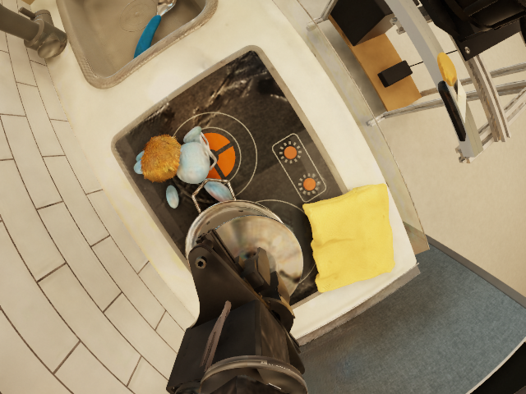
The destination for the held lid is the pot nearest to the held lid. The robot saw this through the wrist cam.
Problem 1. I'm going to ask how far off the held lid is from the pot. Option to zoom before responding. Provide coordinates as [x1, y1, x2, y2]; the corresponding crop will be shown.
[170, 130, 420, 380]
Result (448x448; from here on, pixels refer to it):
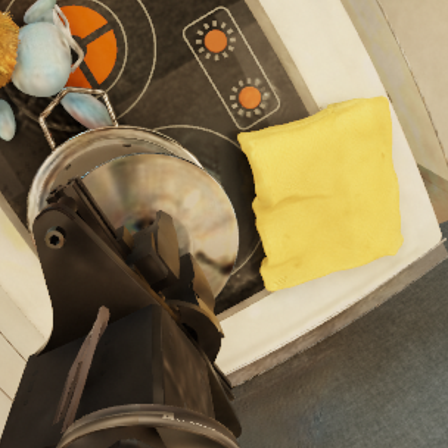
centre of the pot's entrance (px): [122, 222]
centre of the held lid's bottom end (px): [146, 248]
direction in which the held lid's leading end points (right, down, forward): [-0.23, -0.06, 0.97]
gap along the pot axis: 46.9 mm
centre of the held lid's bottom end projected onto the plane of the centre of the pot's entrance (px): [146, 209]
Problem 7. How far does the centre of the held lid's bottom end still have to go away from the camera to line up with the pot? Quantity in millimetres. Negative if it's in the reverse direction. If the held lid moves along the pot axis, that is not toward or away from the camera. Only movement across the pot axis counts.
8.2
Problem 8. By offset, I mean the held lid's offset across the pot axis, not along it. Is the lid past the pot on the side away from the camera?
No
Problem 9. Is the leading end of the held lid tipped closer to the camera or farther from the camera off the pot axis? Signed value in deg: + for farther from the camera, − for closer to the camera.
7
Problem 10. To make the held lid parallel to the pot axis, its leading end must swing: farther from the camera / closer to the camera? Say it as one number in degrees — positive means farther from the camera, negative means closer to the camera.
-7
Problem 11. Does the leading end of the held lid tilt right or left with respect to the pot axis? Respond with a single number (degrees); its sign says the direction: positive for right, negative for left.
-10
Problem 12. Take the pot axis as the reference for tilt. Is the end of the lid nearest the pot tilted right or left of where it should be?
left
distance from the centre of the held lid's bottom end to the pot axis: 14.8 mm
